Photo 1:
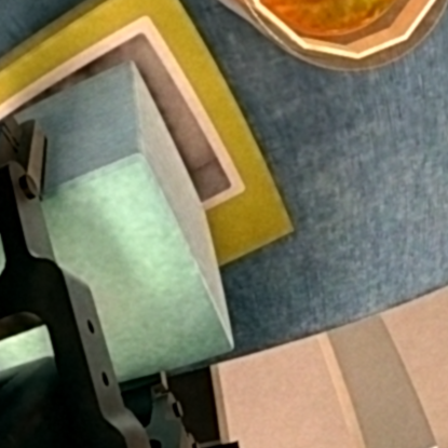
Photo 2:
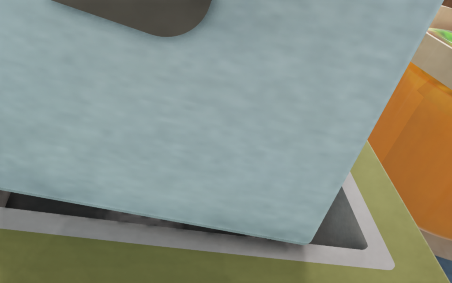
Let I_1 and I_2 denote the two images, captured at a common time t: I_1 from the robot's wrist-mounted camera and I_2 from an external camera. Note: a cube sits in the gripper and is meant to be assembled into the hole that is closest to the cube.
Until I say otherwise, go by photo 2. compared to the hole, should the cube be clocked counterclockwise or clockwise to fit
counterclockwise

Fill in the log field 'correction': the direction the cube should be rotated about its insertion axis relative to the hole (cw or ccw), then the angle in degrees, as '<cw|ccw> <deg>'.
ccw 5.4

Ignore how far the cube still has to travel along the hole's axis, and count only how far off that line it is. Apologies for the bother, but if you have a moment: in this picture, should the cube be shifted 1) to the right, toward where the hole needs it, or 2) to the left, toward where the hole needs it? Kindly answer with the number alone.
1

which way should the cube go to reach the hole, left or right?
right

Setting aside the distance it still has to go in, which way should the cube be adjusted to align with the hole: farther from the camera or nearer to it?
Farther

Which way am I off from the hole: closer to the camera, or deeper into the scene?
Closer to the camera.

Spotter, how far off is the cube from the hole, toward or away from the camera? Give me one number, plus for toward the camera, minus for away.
+2 mm
